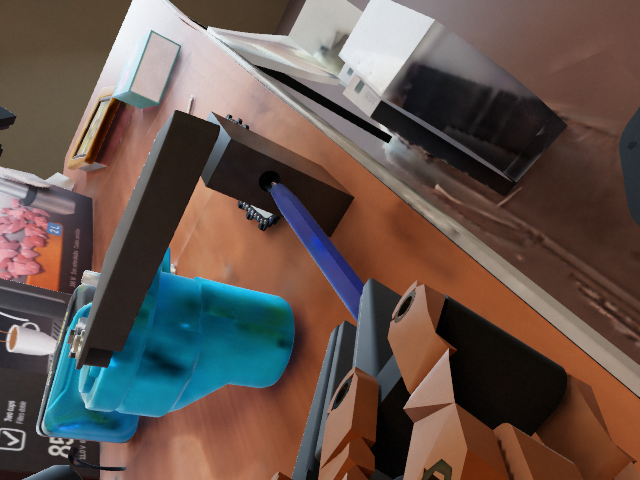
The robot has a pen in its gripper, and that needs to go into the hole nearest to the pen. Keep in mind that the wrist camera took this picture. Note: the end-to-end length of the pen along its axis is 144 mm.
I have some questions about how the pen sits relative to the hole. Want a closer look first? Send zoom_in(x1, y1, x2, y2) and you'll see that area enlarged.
zoom_in(220, 130, 320, 230)
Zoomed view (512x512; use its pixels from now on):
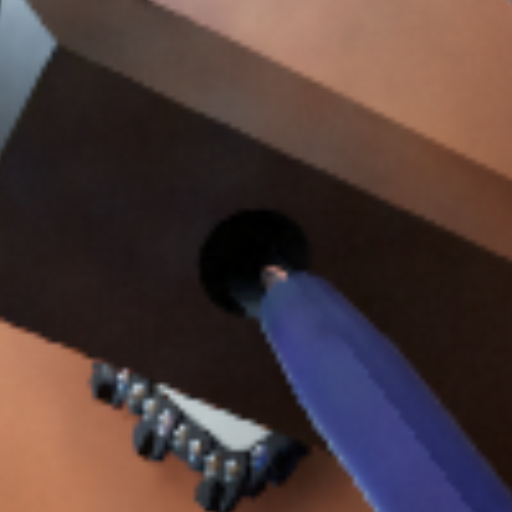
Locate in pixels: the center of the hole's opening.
(254, 262)
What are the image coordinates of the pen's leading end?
(268, 272)
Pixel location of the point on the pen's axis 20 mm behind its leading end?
(347, 369)
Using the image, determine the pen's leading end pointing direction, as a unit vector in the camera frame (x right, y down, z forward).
[-0.40, -0.50, 0.77]
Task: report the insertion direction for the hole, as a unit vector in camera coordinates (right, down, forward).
[-0.36, -0.46, 0.81]
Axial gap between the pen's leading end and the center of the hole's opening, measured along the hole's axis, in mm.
4 mm
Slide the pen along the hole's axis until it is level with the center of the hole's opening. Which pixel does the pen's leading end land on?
(257, 257)
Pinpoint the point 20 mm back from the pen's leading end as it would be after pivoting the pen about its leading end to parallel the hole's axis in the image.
(336, 360)
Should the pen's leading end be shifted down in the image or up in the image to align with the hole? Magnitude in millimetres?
0 mm
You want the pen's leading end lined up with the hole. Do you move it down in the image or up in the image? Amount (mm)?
0 mm
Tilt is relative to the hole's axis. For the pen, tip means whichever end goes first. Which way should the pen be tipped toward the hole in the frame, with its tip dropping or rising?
dropping
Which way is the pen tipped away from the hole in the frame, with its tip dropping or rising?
rising
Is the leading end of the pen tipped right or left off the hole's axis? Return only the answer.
Left
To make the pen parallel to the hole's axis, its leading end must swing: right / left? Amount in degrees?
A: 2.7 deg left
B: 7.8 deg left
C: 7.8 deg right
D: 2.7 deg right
D
